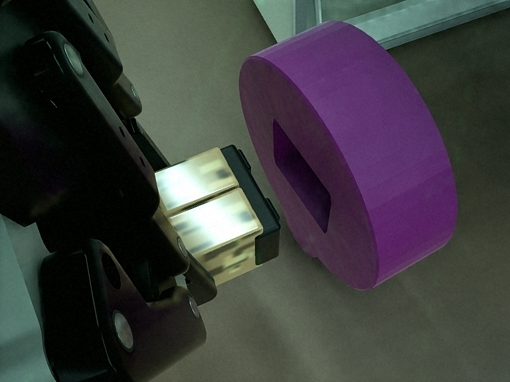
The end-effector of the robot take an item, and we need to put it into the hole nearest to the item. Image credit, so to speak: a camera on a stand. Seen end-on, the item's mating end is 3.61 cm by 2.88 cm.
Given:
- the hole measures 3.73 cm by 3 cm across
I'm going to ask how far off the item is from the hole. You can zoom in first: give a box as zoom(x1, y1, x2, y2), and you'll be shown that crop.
zoom(120, 30, 390, 300)
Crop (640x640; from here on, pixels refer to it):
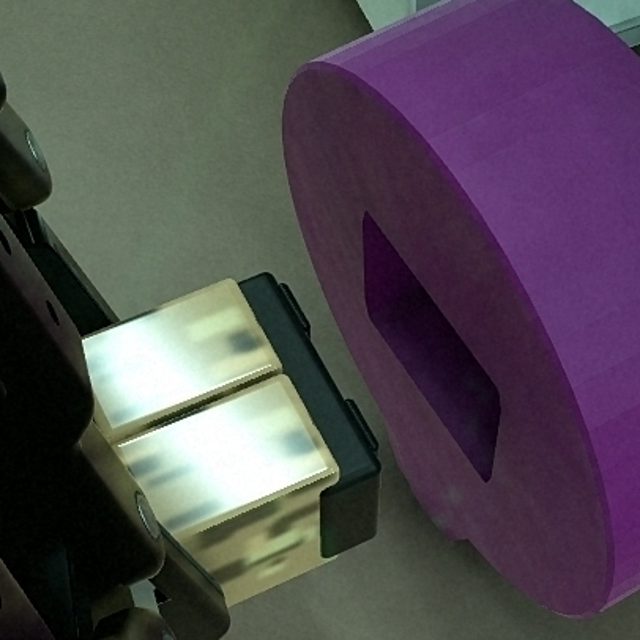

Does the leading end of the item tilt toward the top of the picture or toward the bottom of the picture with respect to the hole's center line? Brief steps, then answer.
Leading end at [332, 400]
20 mm back along its center line: [205, 454]
If it were straight, that would be at [209, 464]
The difference has a component of 10.6 px toward the top of the picture
At about 7.05 px/mm, that's 10.6 / 7.05 = 1.5 mm
Its rear end leans asin(1.5 / 20) = 4° that way, so its leading end points toward the bottom of the picture
=> down

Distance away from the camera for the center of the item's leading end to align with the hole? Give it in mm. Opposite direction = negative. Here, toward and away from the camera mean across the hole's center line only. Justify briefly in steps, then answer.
Leading end at [332, 400], hole at [427, 350]
Gap along the axis ≈ 17.0 mm
Pushed straight in, it lands at [432, 347]
Its miss has a component of 5.8 px nearer to the camera
Scale that way ≈ 1.93 px/mm
Offset = 5.8 / 1.93 = 3.0 mm
=> 3.0

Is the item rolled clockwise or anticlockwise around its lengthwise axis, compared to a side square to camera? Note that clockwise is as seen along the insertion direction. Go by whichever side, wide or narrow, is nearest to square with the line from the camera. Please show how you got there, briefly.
Across its leading end, its midline runs from [280, 308] to [388, 499]
Square to the camera, that would run from [284, 288] to [380, 512]
So it's rolled about 27° anticlockwise
=> anticlockwise

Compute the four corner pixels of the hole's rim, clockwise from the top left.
[361, 203], [503, 395], [489, 489], [365, 312]

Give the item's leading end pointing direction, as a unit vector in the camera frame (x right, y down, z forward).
[0.90, -0.38, 0.21]
